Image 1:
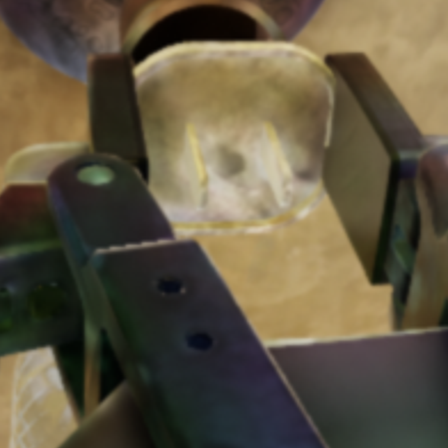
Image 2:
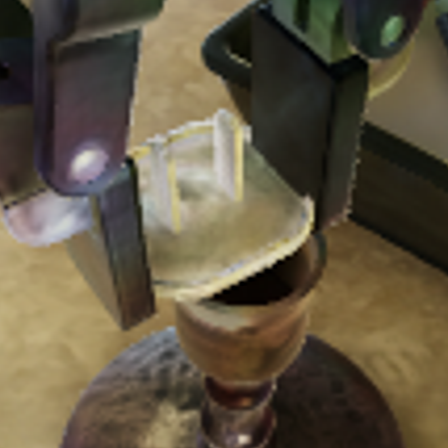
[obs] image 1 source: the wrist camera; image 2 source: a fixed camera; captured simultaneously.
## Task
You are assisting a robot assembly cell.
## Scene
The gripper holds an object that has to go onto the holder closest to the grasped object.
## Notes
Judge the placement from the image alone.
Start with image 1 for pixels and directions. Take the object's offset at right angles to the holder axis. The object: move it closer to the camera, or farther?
Closer

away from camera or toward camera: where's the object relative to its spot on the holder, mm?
away from camera, 9.4 mm

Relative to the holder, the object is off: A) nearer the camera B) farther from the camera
B

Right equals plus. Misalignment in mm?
1.0 mm

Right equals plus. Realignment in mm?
-1.0 mm
